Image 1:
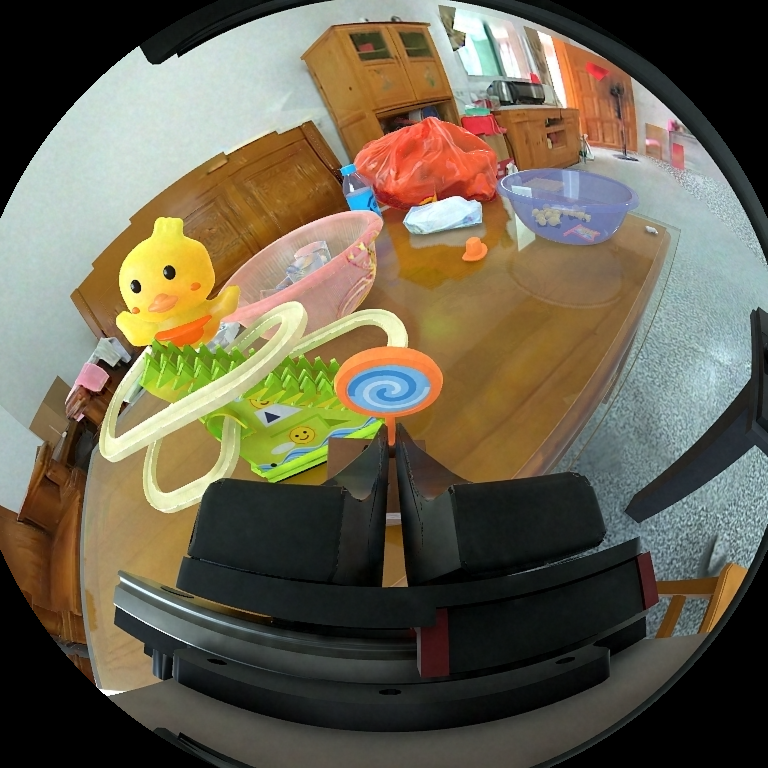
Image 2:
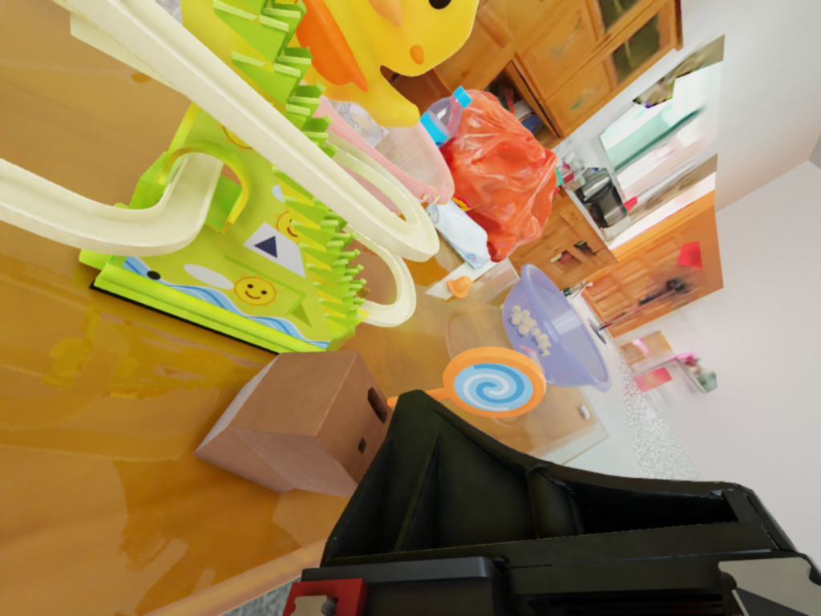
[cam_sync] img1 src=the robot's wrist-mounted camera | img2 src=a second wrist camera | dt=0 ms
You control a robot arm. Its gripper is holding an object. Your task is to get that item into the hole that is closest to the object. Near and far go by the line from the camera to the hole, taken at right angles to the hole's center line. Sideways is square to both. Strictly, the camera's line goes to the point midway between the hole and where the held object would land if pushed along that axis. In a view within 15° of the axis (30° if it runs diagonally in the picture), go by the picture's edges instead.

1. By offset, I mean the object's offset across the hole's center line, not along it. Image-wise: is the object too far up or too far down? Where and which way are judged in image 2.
Too far up
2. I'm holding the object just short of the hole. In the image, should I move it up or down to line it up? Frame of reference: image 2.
down
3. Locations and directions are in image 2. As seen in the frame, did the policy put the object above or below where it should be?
Above
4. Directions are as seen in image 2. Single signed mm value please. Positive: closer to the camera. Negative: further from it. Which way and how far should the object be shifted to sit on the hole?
5
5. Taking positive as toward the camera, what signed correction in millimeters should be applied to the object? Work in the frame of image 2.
+5 mm
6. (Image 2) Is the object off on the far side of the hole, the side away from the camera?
Yes
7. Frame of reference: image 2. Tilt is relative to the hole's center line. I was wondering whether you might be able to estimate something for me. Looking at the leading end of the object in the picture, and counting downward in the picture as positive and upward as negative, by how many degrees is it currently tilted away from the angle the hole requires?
+10°
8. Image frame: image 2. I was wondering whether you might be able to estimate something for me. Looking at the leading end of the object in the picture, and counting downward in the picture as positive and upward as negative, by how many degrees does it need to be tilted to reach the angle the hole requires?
-10°
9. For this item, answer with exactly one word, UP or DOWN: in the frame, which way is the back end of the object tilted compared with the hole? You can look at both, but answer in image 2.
UP
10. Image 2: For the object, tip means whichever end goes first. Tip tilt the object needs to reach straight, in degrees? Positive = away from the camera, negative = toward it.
-7°
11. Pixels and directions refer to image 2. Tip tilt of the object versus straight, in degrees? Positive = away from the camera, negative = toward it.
+7°
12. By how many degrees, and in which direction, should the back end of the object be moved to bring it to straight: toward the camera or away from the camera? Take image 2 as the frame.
7°, away from the camera
